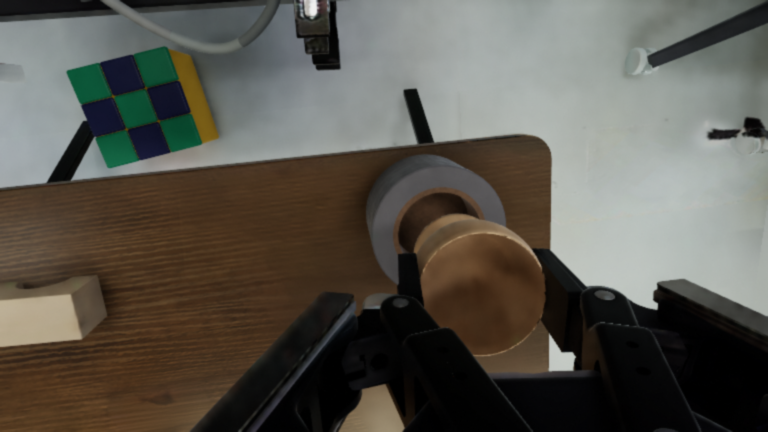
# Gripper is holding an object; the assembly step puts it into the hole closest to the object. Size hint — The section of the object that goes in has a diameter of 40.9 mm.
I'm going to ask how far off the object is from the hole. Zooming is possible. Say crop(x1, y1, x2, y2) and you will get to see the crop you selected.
crop(330, 160, 570, 400)
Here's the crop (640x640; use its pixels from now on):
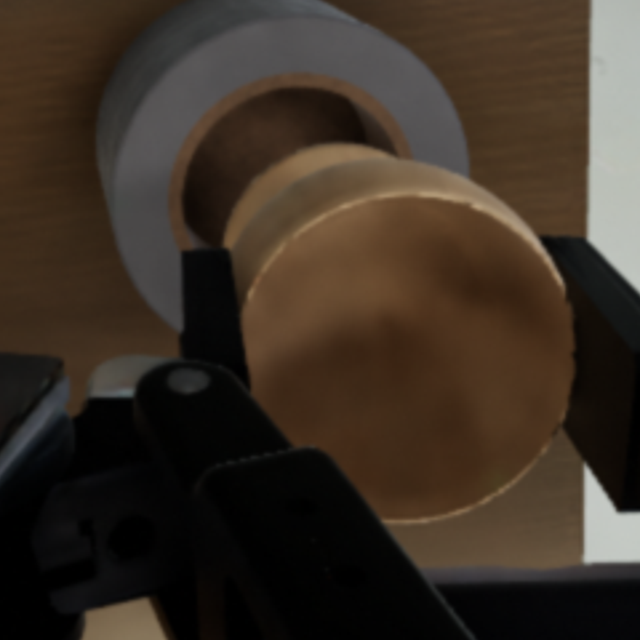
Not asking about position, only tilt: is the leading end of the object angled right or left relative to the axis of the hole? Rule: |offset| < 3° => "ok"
Right
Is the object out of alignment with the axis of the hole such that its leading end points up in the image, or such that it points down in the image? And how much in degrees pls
7° down
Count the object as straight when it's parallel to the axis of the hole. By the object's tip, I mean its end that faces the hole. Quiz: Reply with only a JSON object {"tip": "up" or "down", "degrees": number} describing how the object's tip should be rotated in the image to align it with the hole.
{"tip": "up", "degrees": 7}
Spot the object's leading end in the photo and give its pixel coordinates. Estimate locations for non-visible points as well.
(335, 254)
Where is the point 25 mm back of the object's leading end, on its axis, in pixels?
(360, 292)
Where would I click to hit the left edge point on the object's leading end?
(222, 255)
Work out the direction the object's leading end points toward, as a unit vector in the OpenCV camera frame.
[0.01, -0.15, 0.99]
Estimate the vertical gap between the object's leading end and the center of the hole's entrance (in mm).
34.3
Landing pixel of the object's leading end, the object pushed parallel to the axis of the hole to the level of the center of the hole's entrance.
(292, 197)
